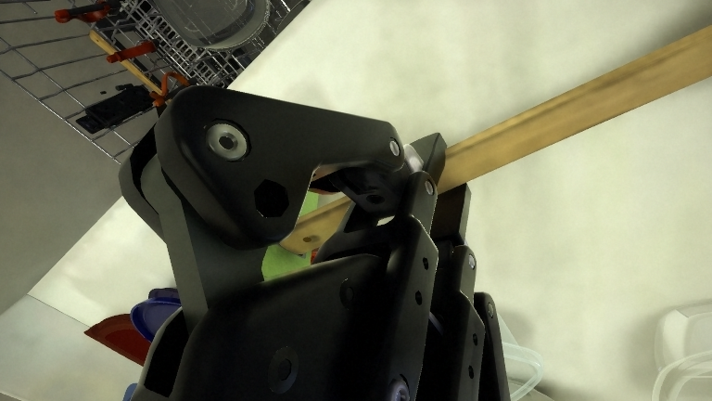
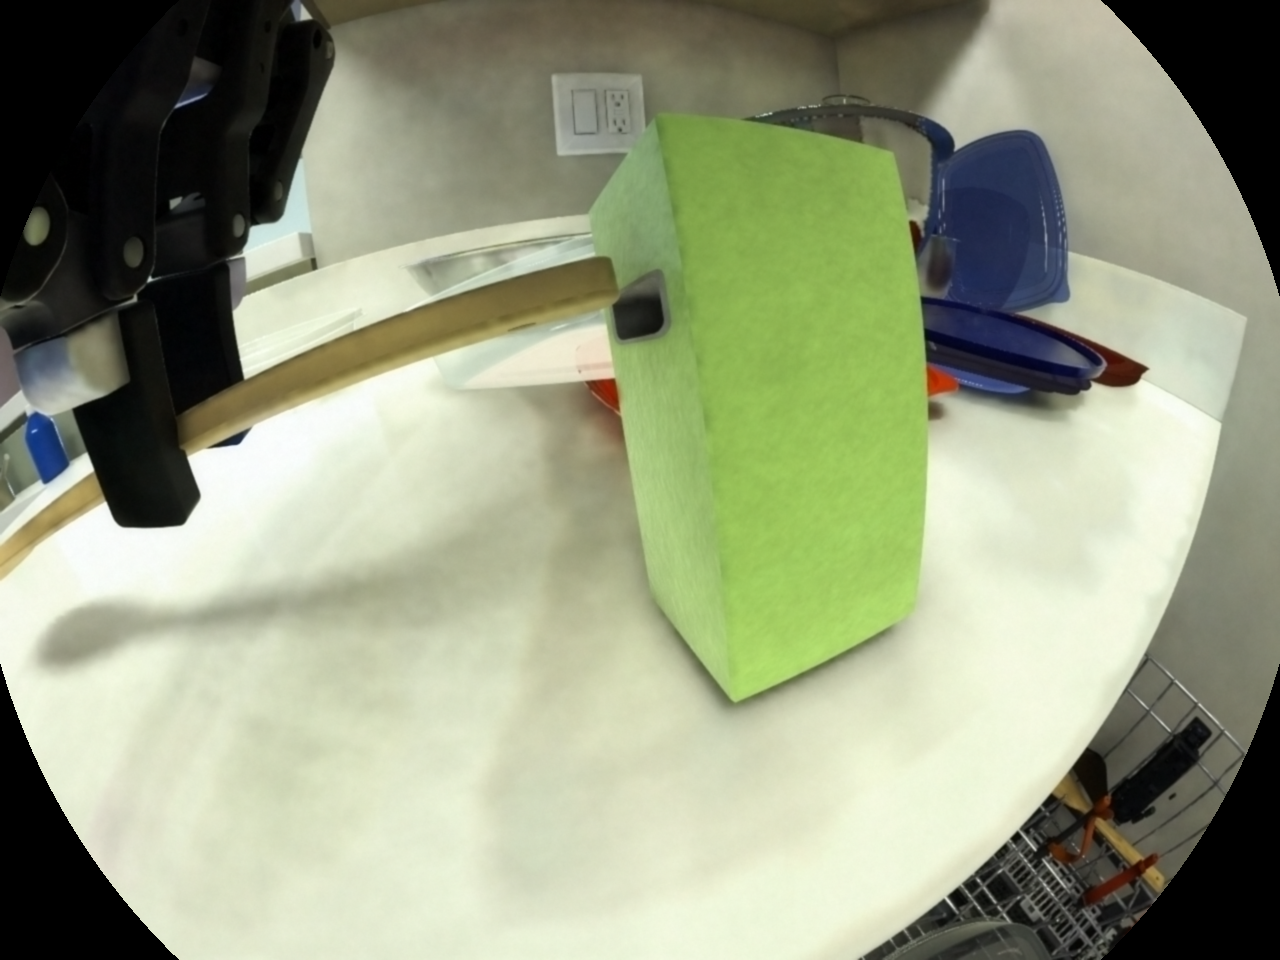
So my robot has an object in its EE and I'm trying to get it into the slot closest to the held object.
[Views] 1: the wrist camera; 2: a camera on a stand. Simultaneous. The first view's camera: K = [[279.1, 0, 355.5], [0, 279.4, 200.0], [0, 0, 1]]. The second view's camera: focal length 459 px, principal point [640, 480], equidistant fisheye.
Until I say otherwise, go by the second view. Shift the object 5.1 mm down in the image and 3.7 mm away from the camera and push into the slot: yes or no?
No. Swing the object's rear end 4° up in the image and 6° towards the camera, pivoting on its leading end. Then make that move, and guide it straight in.
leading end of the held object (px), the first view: [285, 243]
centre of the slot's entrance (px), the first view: [287, 242]
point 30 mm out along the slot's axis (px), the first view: [324, 223]
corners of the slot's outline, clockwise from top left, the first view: [271, 226], [304, 245], [302, 257], [268, 239]
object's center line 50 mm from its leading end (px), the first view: [360, 209]
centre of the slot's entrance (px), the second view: [634, 312]
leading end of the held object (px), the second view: [611, 284]
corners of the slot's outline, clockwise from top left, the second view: [611, 299], [656, 273], [665, 331], [618, 341]
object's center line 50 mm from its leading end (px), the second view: [314, 374]
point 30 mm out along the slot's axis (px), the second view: [452, 345]
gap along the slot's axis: 4.4 mm
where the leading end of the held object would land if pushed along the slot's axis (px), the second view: [637, 281]
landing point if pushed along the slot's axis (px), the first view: [280, 246]
